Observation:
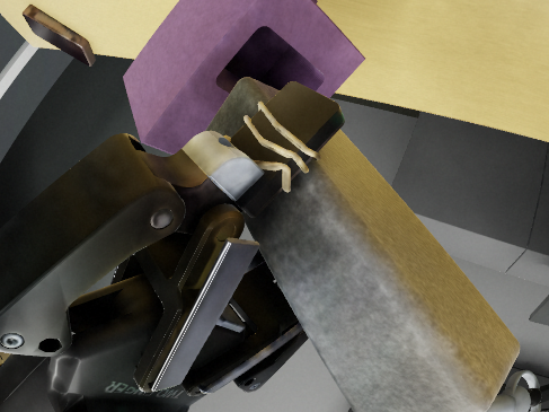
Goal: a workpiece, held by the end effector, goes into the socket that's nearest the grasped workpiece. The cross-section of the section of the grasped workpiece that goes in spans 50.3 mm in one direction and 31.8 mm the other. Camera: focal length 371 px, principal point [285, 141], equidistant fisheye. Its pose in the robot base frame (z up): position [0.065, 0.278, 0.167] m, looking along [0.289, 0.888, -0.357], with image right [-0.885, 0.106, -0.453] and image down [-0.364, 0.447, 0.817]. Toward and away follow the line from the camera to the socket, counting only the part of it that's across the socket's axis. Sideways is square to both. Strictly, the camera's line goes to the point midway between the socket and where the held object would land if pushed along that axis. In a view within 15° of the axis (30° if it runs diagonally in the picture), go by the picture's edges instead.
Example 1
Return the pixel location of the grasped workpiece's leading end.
[265, 121]

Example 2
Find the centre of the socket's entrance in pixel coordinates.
[274, 79]

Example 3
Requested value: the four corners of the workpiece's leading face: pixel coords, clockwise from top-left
[240, 72], [321, 110], [283, 159], [199, 134]

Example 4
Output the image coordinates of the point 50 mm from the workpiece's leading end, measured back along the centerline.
[328, 210]

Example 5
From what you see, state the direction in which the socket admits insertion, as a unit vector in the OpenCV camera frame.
[-0.47, -0.62, 0.63]

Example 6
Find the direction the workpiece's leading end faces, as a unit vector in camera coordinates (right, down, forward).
[-0.45, -0.62, 0.64]

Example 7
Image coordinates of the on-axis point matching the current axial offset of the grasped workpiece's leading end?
[296, 103]

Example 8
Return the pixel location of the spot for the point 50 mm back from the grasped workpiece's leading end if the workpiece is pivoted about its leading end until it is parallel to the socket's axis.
[330, 209]

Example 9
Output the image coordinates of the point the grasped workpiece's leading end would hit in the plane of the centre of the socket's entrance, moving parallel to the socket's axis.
[246, 95]

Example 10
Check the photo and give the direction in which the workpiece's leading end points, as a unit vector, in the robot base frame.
[0.81, 0.25, -0.53]

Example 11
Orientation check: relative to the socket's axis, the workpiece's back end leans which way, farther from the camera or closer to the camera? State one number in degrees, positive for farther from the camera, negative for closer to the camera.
-1

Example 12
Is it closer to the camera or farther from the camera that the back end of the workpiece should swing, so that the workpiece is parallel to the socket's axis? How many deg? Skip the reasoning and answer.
farther, 1°

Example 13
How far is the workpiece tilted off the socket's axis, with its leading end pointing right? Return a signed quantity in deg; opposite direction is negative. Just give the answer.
1

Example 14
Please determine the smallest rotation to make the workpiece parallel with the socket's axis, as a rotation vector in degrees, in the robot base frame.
[0, -1, -1]

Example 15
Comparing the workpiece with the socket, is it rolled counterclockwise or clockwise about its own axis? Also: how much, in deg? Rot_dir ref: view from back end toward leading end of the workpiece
counterclockwise, 8°

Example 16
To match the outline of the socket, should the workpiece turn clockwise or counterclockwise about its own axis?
clockwise

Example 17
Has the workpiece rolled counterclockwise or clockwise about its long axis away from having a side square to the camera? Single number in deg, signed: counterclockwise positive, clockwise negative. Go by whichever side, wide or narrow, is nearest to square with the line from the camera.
26
